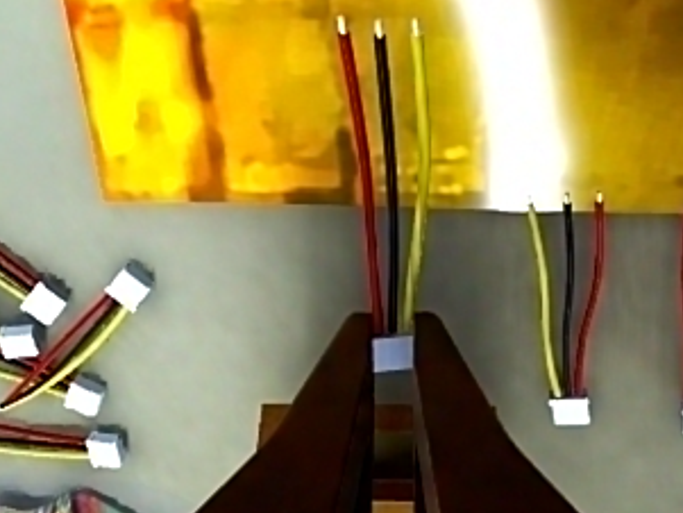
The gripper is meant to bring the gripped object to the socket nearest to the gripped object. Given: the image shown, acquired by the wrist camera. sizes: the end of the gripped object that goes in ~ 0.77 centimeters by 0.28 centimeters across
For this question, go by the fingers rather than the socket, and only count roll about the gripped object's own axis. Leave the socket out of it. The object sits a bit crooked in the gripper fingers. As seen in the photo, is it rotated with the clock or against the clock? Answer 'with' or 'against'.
against
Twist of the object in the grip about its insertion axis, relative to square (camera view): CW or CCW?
CCW
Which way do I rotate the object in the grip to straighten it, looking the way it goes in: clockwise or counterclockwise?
clockwise
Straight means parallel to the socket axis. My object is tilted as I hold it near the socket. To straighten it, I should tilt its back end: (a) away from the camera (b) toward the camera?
b
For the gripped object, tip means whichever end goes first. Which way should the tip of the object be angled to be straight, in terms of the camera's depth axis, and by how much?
Away from the camera, 9°
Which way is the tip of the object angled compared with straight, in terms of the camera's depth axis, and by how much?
Toward the camera, 9°
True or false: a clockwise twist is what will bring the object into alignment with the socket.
True
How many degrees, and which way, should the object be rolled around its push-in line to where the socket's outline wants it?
7° clockwise.
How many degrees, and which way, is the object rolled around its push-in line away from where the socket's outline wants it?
7° counterclockwise.
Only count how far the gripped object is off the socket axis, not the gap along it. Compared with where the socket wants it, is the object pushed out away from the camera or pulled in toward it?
Pushed out
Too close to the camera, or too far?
Too far.
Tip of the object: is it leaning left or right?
Right.
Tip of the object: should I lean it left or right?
Left.
